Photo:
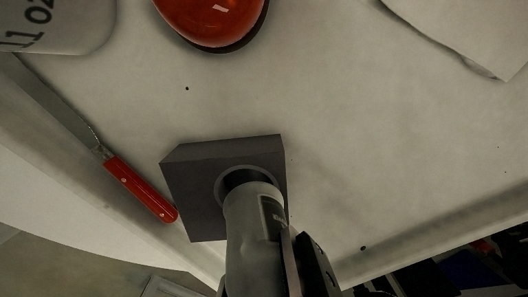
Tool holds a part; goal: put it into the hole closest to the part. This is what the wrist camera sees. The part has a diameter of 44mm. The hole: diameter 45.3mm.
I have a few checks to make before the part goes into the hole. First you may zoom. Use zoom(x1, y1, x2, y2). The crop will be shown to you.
zoom(140, 117, 320, 297)
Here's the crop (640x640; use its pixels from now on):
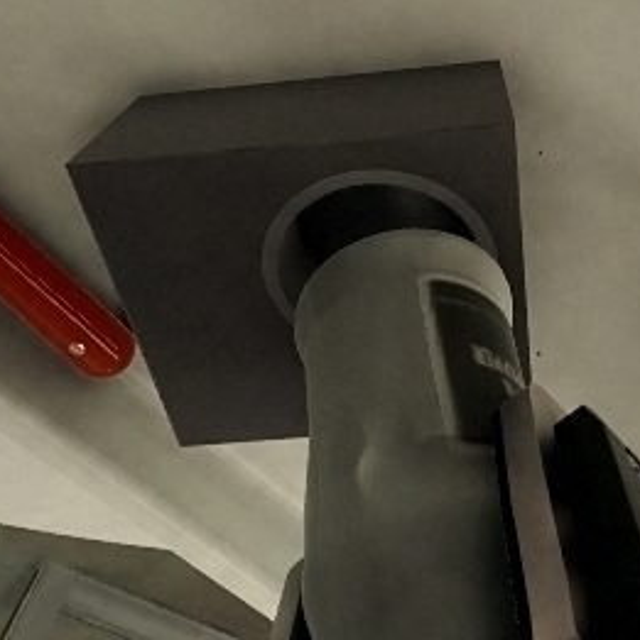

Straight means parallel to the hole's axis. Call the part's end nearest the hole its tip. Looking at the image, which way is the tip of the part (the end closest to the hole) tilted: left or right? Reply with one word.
left

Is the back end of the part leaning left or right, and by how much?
Right, 9°

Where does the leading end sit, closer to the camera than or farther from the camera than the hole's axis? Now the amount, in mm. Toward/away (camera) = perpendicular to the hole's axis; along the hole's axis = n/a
farther, 1 mm

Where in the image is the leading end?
[404, 314]

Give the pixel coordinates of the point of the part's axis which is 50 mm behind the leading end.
[444, 576]

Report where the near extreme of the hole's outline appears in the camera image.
[388, 184]

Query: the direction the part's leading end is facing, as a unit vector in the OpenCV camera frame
[-0.16, -0.43, 0.89]

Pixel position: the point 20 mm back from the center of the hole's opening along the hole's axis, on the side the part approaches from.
[371, 339]

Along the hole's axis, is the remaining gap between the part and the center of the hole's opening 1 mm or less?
no

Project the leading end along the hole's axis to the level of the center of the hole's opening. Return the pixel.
[407, 277]

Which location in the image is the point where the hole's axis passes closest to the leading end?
[375, 307]

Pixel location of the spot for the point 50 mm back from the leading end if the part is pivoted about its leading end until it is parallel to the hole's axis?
[386, 577]
